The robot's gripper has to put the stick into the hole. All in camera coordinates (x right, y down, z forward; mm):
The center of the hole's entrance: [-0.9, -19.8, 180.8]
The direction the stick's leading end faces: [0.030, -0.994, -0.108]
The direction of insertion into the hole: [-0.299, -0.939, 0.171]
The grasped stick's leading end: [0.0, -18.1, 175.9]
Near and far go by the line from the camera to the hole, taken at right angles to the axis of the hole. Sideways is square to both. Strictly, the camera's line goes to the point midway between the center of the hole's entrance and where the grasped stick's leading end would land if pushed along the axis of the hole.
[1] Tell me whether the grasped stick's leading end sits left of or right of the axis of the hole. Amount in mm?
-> right, 0.5 mm
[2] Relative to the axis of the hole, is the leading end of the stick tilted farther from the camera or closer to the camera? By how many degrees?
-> closer, 16°
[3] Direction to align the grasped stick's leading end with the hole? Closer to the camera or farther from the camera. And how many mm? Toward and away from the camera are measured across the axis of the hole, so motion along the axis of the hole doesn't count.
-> farther, 4.5 mm
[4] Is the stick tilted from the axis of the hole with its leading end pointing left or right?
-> right
